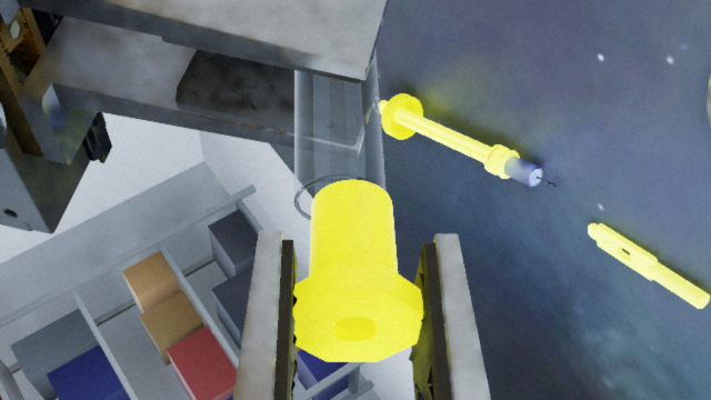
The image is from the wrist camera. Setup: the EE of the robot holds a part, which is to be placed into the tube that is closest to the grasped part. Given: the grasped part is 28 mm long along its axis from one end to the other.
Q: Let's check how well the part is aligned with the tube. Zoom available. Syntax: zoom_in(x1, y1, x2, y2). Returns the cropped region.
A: zoom_in(230, 120, 490, 380)
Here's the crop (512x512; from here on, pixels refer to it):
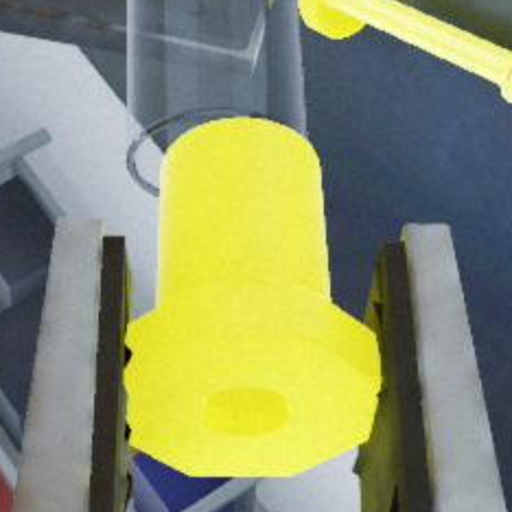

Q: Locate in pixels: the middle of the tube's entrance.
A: (217, 163)

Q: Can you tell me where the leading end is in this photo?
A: (240, 169)

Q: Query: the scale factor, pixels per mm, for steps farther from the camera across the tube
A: 5.1

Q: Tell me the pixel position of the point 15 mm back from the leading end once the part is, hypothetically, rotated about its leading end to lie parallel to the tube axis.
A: (245, 303)

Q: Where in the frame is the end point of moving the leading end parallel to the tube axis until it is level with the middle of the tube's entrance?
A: (239, 146)

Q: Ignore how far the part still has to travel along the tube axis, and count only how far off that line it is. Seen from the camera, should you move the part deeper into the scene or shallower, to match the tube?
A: Deeper

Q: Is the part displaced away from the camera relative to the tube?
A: No

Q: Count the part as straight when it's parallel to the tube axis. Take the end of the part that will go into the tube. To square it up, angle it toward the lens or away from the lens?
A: Toward the lens

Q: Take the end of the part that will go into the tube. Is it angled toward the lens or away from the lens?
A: Away from the lens

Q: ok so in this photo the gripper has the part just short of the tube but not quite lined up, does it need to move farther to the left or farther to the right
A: farther to the left

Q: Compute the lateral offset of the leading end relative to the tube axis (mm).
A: 3.8
